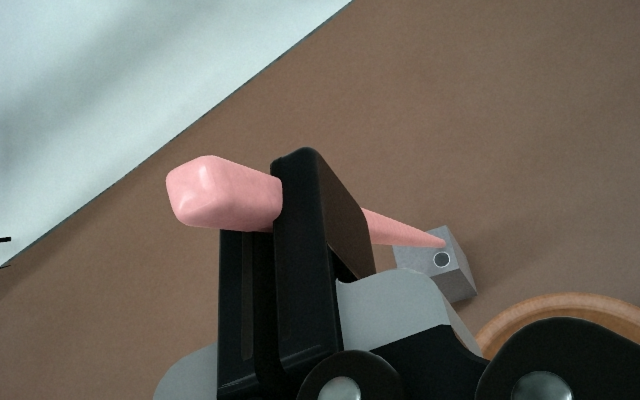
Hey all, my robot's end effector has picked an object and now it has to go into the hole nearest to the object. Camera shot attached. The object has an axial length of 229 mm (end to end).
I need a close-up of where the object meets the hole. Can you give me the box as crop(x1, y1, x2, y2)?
crop(400, 200, 500, 300)
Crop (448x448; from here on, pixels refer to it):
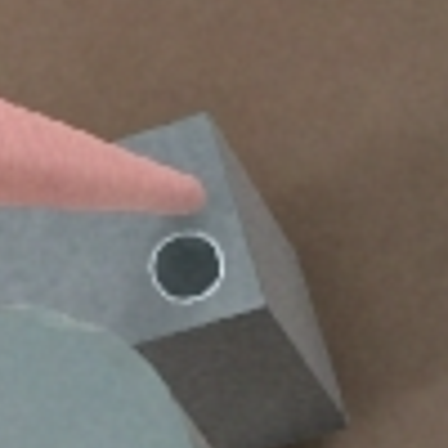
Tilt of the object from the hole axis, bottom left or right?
left
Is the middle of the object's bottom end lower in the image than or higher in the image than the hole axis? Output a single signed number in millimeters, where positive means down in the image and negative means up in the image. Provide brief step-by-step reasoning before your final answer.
Bottom at (189, 196), hole at (186, 266)
Gap along the axis ≈ 3.0 mm
Pushed straight in, it lands at (195, 204)
Its miss has a component of 61.0 px up in the image
Scale that way ≈ 8.56 px/mm
Offset = 61.0 / 8.56 = 7.1 mm
So: -7.1
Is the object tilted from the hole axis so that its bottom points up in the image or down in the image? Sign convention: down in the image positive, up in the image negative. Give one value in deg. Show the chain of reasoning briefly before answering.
Bottom at (189, 196)
50 mm back along its center line: (120, 180)
If it were straight, that would be at (78, 36)
The difference has a component of 141.2 px down in the image
At about 10.0 px/mm, that's 141.2 / 10.0 = 14.1 mm
Its tail end leans asin(14.1 / 50) = 16° that way, so its bottom points up in the image
So: -16
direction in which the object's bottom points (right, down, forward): [0.33, 0.10, 0.94]
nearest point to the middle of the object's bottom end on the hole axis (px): (181, 259)
